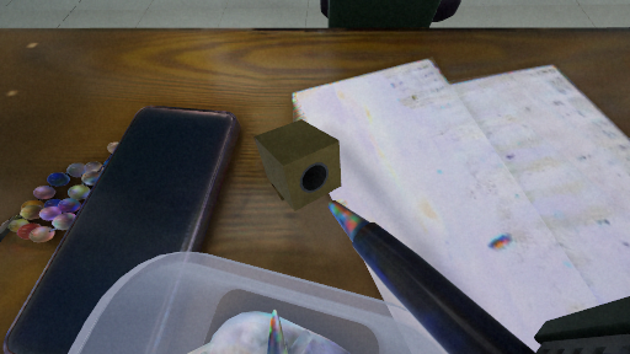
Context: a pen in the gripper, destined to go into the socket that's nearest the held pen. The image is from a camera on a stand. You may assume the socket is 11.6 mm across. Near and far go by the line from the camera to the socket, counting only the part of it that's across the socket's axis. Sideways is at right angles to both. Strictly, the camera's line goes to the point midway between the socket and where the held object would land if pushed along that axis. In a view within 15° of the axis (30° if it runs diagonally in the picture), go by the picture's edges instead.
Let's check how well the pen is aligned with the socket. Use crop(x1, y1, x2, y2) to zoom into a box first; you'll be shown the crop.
crop(280, 130, 440, 290)
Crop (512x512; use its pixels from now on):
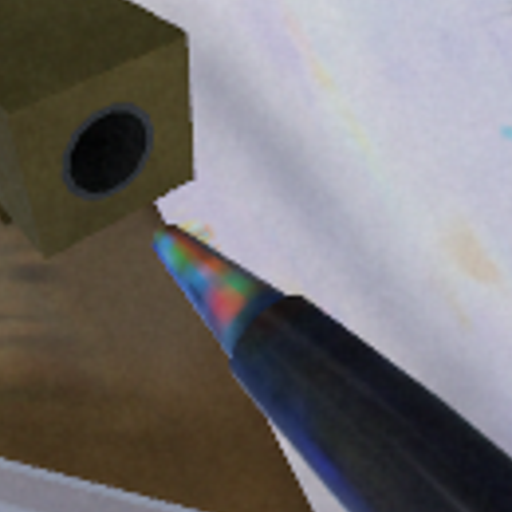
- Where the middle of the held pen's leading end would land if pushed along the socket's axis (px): (106, 181)

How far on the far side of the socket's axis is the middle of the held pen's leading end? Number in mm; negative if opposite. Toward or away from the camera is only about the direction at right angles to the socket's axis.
3

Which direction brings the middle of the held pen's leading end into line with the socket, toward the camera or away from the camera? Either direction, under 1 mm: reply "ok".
Toward
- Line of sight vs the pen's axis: 54°
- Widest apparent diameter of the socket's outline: 92 px
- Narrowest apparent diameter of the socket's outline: 64 px

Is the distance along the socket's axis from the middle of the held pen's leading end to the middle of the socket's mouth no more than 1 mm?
No
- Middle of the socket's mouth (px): (109, 153)
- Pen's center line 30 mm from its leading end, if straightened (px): (366, 426)

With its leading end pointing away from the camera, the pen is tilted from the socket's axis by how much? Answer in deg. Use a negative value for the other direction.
-1
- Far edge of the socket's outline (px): (131, 174)
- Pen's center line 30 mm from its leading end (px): (367, 428)
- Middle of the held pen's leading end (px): (157, 229)
